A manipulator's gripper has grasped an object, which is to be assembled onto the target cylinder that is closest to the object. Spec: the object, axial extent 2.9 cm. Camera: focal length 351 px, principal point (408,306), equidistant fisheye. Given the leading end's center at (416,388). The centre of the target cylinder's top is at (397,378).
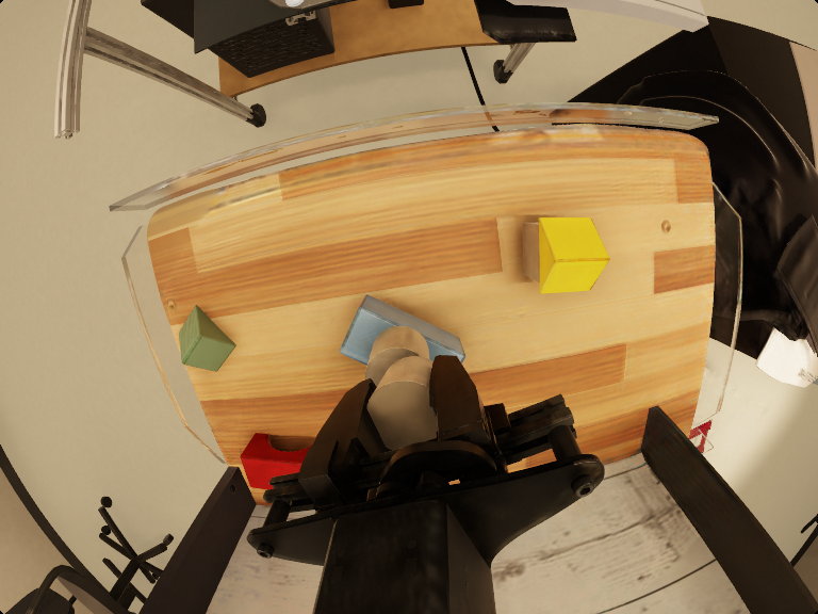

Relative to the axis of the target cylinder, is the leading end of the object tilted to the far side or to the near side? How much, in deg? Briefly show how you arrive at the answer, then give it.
If it were straight, the object would be seen about 29° from end-on
It's seen about 23° from end-on
Its tail end leans 29 - 23 = 6° to the near side, so its leading end points to the far side
So: far side, 6°

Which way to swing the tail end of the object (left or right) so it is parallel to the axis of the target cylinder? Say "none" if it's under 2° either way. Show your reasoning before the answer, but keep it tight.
Leading end at (416,388)
20 mm back along its center line: (409,408)
If it were straight, that would be at (416,414)
The difference has a component of 7.0 px left
At about 2.75 px/mm, that's 7.0 / 2.75 = 2.5 mm
Its tail end leans asin(2.5 / 20) = 7° that way, so its leading end points right
So: right

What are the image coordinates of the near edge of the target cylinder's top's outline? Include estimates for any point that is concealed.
(398,347)

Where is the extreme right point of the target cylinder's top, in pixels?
(431,379)

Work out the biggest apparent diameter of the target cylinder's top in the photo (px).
67 px

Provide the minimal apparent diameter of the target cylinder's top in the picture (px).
59 px

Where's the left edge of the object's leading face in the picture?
(382,385)

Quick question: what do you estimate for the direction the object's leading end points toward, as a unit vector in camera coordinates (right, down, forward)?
[0.14, -0.14, 0.98]

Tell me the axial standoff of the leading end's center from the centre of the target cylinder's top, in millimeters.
5.6 mm
